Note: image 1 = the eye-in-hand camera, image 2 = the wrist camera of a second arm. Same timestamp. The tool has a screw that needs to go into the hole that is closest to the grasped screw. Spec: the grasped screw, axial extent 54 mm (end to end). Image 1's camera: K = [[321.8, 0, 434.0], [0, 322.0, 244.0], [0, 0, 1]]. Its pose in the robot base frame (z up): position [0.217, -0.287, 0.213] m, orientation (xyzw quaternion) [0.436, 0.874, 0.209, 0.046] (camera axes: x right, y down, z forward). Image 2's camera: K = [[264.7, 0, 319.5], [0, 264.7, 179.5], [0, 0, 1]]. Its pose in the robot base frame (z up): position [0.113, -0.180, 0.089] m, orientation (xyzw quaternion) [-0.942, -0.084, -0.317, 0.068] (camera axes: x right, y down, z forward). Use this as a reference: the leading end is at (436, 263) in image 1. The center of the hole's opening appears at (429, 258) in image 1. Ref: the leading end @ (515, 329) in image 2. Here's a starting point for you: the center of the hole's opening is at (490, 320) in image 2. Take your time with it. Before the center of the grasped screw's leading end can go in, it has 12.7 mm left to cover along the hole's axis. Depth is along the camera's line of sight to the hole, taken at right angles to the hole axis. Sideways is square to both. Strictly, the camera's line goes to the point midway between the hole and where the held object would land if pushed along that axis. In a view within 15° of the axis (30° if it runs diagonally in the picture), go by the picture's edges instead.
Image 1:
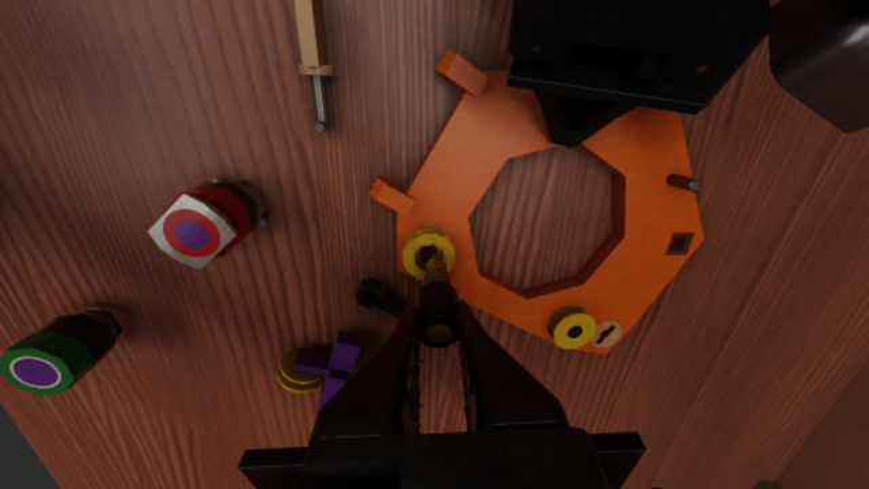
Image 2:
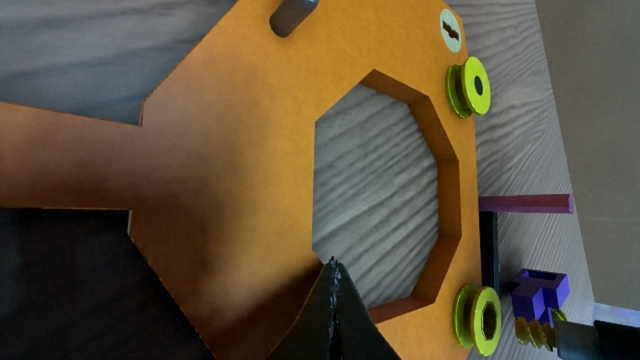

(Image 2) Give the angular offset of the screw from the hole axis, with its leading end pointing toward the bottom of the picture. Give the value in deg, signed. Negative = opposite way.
5
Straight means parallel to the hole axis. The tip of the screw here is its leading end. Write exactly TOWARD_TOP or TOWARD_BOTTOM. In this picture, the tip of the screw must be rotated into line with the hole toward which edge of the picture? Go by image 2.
TOWARD_TOP
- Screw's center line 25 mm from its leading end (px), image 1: (437, 291)
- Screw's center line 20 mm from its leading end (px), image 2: (572, 341)
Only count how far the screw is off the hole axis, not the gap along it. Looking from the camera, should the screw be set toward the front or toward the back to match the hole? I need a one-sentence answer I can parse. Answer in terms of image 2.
It should be set toward the back.
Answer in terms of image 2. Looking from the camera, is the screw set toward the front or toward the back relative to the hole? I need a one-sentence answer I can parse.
It is set toward the front.
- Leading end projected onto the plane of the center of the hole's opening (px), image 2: (486, 320)
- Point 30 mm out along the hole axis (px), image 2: (565, 344)
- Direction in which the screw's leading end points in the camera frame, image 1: [-0.02, -0.58, 0.82]
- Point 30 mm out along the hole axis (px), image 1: (433, 282)
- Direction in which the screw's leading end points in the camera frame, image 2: [-0.76, 0.08, 0.64]
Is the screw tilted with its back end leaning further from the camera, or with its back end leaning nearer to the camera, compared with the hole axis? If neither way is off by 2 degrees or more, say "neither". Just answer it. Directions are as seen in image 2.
Further
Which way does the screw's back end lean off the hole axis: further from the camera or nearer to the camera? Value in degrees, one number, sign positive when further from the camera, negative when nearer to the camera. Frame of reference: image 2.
11
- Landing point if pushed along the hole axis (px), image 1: (434, 254)
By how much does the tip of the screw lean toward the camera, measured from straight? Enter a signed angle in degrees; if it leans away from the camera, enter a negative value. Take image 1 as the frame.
10°
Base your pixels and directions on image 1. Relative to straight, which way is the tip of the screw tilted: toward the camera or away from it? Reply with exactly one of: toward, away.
toward
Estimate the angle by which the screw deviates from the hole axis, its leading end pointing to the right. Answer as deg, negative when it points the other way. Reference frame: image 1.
7
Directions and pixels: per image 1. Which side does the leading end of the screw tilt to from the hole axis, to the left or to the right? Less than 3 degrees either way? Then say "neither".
Right
